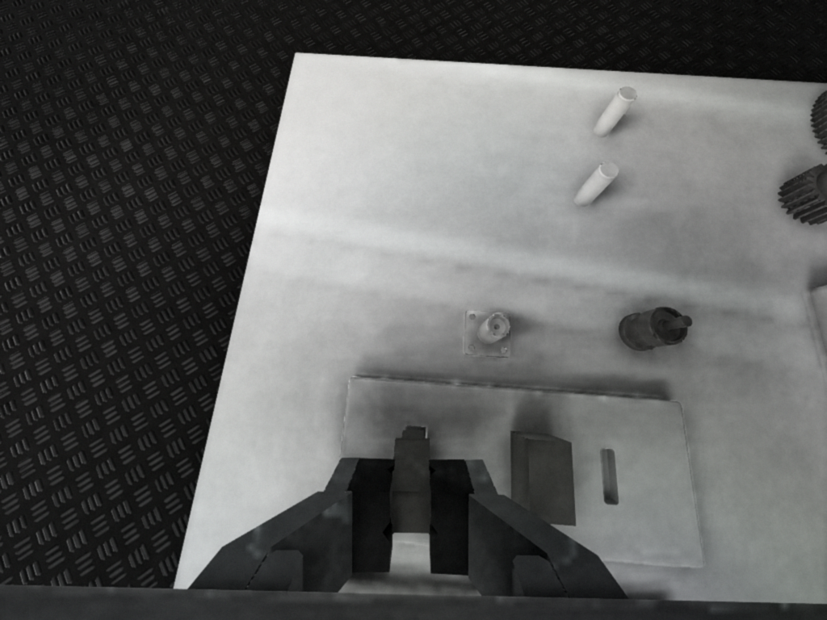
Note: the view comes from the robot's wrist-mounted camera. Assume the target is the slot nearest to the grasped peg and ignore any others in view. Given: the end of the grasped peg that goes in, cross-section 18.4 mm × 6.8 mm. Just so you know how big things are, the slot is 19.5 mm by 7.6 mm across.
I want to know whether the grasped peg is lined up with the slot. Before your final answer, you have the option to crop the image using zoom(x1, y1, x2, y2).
zoom(350, 410, 480, 540)
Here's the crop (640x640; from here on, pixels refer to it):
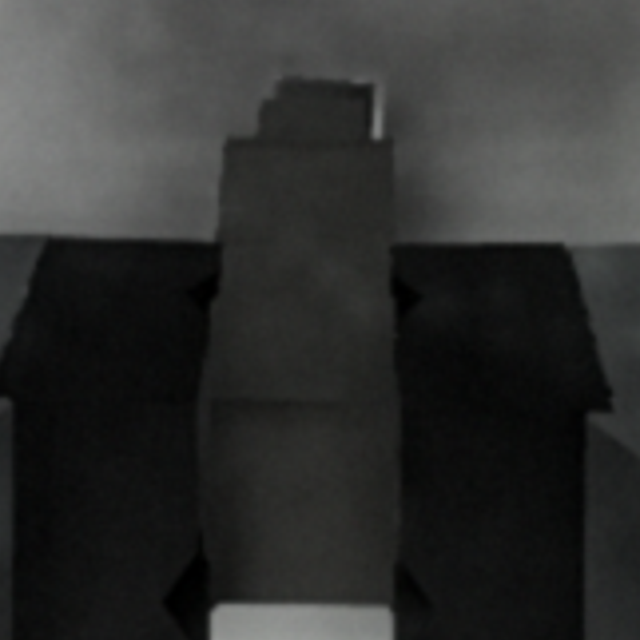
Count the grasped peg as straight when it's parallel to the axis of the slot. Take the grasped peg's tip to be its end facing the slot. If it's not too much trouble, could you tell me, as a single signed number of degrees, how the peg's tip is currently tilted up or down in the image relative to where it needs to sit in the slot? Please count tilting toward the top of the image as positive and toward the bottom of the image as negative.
+13°
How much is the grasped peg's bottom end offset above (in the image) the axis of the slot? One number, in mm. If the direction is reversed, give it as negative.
0.3
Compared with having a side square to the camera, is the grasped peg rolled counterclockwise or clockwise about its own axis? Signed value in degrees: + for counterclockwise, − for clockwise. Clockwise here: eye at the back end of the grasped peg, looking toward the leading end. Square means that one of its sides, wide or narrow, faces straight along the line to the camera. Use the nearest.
3
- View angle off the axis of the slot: 12 degrees
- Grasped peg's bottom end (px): (313, 240)
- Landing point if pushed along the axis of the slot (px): (313, 228)
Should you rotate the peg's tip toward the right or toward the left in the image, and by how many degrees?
Toward the left, 2°
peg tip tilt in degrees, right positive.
2
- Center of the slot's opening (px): (319, 232)
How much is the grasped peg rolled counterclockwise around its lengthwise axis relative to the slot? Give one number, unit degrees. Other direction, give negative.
4
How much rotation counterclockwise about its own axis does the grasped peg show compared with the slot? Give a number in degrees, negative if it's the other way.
4
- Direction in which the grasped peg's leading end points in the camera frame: [0.02, 0.02, 1.00]
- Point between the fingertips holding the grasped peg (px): (307, 351)
